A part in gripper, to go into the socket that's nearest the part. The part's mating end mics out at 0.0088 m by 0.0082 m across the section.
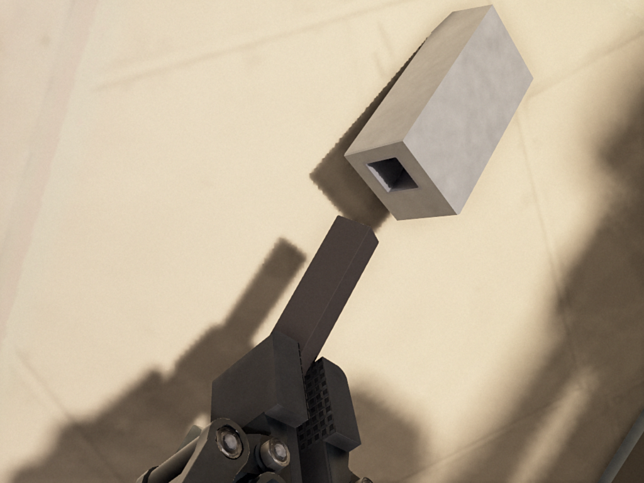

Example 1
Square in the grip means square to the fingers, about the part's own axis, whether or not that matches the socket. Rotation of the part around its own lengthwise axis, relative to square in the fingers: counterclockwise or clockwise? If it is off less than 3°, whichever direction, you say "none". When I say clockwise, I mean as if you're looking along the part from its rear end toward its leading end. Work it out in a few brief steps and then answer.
Across its leading end, its midline runs from (342, 222) to (375, 234)
Square in the fingers, that would run from (347, 226) to (371, 229)
So it's rolled about 27° clockwise
Answer: clockwise

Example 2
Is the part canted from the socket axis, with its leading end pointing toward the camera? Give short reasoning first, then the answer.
If it were straight, the part would be seen about 62° from end-on
It's seen about 73° from end-on
Its rear end leans 73 - 62 = 11° away from the camera, so its leading end points toward the camera
Answer: yes

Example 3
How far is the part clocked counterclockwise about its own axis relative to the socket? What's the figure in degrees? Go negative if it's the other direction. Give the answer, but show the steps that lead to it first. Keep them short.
Across its leading end, its midline runs from (342, 222) to (375, 234)
Matched to the socket, that would run from (347, 227) to (371, 229)
So it's rolled about 29° clockwise
Answer: -29
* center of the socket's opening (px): (391, 175)
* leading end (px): (359, 228)
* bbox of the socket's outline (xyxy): [365, 157, 419, 192]
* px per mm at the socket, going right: 4.2
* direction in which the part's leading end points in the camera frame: [0.49, -0.84, 0.24]
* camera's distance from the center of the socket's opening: 12.8 cm
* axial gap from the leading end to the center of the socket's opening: 16.8 mm
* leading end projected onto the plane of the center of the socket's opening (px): (392, 175)
